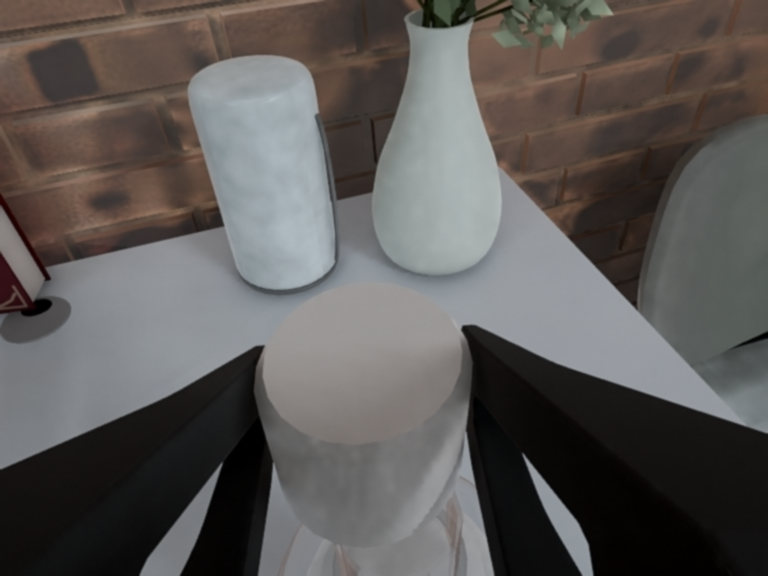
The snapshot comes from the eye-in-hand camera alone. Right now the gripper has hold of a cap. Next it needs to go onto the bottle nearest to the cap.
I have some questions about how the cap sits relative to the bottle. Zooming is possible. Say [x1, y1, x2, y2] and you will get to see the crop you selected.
[220, 236, 560, 576]
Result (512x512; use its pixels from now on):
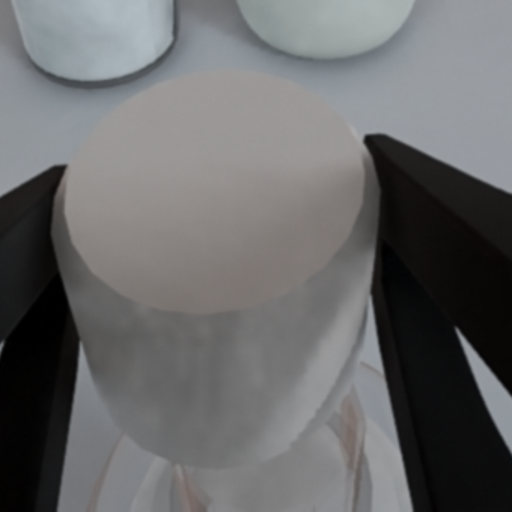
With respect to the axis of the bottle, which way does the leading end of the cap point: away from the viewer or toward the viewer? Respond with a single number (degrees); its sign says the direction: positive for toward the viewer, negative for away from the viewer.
-1
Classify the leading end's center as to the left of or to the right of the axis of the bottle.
left
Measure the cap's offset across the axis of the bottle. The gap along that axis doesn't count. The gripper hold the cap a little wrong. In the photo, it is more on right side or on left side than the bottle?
Left side
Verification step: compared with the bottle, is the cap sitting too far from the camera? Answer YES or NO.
NO
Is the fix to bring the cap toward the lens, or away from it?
Away from the lens, 3.3 mm.
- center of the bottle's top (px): [264, 418]
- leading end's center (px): [227, 322]
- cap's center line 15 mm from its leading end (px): [221, 255]
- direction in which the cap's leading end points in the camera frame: [0.03, 0.73, 0.69]
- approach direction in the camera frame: [0.05, 0.74, 0.67]
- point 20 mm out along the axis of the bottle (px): [259, 354]
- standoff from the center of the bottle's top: 34.5 mm
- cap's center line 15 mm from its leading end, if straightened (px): [219, 253]
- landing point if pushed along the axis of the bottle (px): [241, 441]
